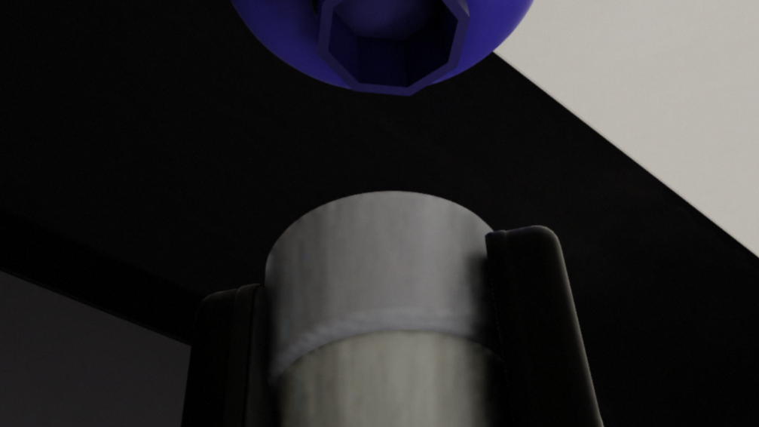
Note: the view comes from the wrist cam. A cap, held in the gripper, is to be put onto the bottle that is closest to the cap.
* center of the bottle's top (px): (391, 35)
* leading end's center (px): (385, 269)
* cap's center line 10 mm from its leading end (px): (390, 350)
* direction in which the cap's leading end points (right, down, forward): [-0.05, -0.75, 0.66]
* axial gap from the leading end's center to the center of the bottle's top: 34 mm
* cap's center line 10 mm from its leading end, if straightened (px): (390, 348)
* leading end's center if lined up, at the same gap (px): (408, 228)
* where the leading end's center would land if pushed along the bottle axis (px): (374, 75)
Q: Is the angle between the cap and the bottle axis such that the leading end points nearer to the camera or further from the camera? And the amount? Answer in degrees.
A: 3 degrees nearer
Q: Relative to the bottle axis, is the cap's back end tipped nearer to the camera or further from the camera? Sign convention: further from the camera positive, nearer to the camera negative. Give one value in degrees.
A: 3
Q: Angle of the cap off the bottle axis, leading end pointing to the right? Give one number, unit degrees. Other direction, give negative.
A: 0
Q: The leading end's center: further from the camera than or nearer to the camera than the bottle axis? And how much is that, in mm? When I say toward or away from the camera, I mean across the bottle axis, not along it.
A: 6 mm further
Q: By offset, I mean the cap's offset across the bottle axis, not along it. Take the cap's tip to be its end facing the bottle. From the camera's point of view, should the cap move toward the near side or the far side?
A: Toward the near side.
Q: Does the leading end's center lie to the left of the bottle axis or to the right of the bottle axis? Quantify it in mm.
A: 3 mm left
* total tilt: 3 degrees
